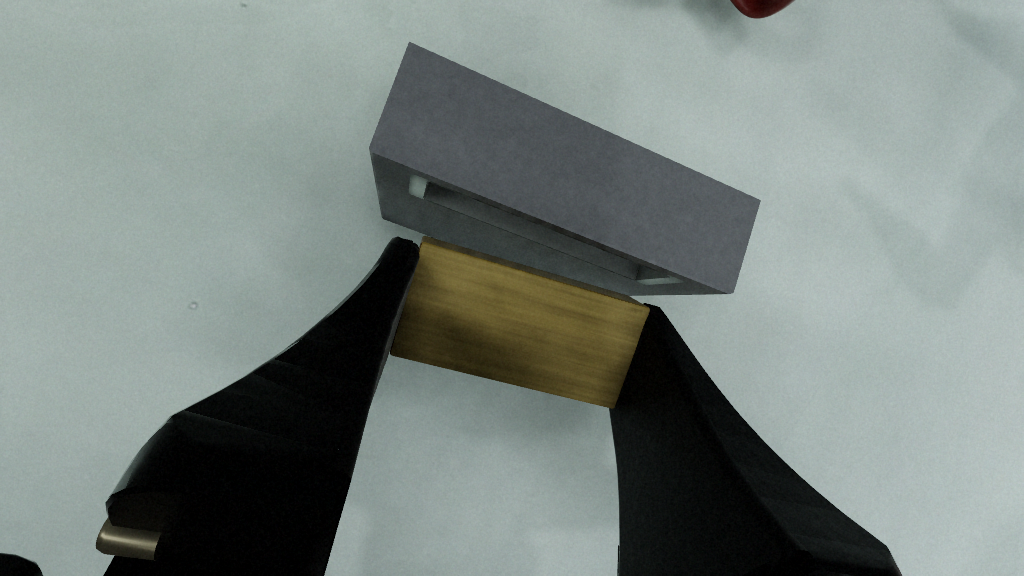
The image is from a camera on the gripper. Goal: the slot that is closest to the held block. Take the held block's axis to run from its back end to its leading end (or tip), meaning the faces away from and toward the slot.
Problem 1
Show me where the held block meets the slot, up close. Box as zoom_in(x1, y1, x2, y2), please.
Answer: zoom_in(360, 40, 880, 560)
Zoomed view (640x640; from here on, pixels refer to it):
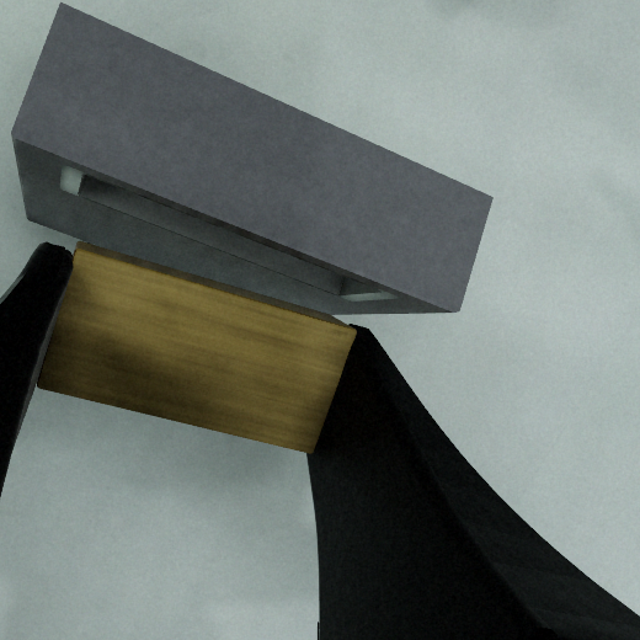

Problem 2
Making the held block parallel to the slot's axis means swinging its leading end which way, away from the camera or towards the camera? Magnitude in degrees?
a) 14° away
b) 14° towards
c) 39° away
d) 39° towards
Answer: a

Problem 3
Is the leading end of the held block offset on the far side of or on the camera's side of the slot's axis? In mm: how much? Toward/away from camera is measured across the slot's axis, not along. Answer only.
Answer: 1.8 mm to the far side

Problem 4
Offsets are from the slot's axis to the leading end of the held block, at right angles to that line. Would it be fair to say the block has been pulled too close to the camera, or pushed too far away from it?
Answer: pushed

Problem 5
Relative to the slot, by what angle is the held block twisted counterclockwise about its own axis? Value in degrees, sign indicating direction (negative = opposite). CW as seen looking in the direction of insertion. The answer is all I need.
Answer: 0
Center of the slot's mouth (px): [226, 242]
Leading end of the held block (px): [216, 284]
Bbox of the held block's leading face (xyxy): [75, 239, 359, 330]
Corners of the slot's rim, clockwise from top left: [82, 173], [383, 292], [339, 295], [77, 194]
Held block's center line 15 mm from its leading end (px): [194, 353]
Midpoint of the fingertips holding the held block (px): [201, 317]
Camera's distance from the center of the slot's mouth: 12.4 cm
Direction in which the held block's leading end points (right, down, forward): [0.30, -0.94, -0.15]
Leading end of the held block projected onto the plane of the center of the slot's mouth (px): [230, 245]
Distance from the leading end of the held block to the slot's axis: 1.9 mm
